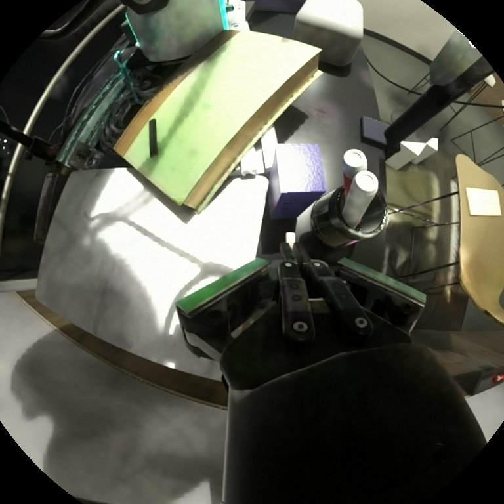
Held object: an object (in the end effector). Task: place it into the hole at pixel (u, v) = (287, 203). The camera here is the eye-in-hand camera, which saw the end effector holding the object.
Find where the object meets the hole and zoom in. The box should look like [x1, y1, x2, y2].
[240, 180, 340, 280]
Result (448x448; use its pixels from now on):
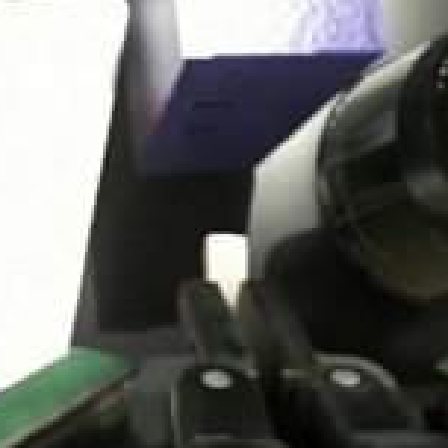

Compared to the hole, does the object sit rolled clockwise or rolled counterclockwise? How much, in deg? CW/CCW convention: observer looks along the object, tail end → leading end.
Hard to tell from this view: probably between 12 degrees clockwise and 22 degrees counterclockwise. A closer look or another angle would help.

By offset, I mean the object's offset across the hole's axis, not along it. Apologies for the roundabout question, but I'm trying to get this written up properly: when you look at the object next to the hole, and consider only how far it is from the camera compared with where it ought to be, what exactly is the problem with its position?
It's too far from the camera

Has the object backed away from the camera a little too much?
Yes

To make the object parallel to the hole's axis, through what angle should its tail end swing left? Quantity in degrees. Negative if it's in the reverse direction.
-5

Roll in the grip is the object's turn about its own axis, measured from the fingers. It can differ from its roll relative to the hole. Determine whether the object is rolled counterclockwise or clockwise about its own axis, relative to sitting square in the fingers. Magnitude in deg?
Unclear from this view: somewhere between 15 degrees clockwise and 19 degrees counterclockwise. I'd look again from closer, or from another side.

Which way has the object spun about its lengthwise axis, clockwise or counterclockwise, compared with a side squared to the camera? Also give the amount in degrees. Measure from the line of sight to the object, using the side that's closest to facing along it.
Can't tell exactly from this view: probably between 33 degrees clockwise and 1 degree counterclockwise. A closer look or another angle would help.
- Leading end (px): (225, 237)
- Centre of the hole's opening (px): (214, 104)
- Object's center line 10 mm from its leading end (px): (225, 290)
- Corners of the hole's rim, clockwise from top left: (193, 102), (239, 100), (234, 106), (190, 108)
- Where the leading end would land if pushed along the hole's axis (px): (214, 116)
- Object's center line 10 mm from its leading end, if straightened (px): (230, 290)
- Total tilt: 5 degrees
